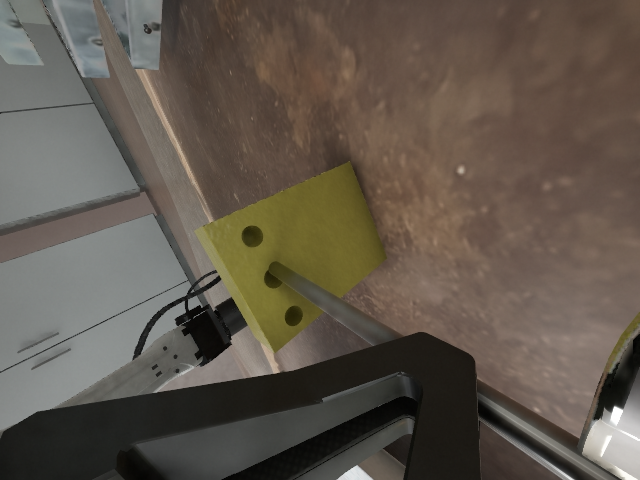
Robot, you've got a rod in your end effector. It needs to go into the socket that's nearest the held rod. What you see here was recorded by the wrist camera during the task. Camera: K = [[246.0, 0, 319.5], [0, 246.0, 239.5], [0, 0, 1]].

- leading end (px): [273, 267]
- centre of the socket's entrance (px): [274, 277]
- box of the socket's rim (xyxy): [264, 267, 283, 288]
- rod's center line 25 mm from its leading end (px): [298, 282]
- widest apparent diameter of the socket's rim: 22 px
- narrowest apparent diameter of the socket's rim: 19 px
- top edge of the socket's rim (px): [276, 267]
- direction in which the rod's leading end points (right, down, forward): [-0.59, -0.20, 0.78]
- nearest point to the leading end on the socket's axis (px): [275, 278]
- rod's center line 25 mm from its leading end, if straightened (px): [296, 269]
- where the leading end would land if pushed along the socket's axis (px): [272, 267]
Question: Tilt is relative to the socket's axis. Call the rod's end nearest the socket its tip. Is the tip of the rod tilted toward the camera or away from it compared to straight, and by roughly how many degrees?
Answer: Toward the camera, 6°
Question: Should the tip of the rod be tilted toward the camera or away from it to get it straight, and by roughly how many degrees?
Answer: Away from the camera, 6°
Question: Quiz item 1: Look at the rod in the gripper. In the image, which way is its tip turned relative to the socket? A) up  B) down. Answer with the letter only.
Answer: A
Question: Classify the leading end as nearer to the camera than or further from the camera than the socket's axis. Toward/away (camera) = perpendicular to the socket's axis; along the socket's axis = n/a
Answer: nearer
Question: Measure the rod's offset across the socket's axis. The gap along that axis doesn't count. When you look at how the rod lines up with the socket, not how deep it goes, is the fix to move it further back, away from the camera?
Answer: Yes
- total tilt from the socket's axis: 14 degrees
